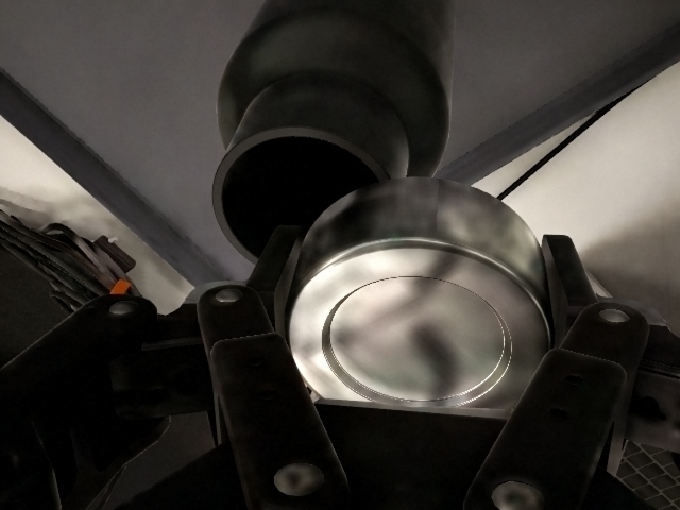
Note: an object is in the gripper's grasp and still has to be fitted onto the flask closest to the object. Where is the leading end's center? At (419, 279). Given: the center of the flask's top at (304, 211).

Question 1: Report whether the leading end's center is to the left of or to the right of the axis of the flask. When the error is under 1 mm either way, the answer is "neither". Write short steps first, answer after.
Leading end at (419, 279), flask at (304, 211)
Gap along the axis ≈ 20.9 mm
Pushed straight on, it lands at (424, 226)
Its miss has a component of 119.9 px to the right
Scale that way ≈ 3.91 px/mm
Offset = 119.9 / 3.91 = 30.7 mm
Answer: right
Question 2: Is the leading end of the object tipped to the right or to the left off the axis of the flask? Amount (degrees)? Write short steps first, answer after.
Leading end at (419, 279)
20 mm back along its center line: (416, 339)
If it were straight, that would be at (414, 339)
The difference has a component of 1.5 px to the right
At about 4.71 px/mm, that's 1.5 / 4.71 = 0.3 mm
Its tail end leans asin(0.3 / 20) = 1° that way, so its leading end points to the left
Answer: 1° left
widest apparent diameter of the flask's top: 191 px
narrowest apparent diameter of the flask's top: 153 px
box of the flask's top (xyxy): [212, 125, 400, 283]
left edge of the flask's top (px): (210, 193)
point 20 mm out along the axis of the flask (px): (290, 259)
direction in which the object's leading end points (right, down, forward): [0.12, -0.62, 0.78]
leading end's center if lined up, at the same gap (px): (289, 261)
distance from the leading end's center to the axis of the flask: 30.8 mm
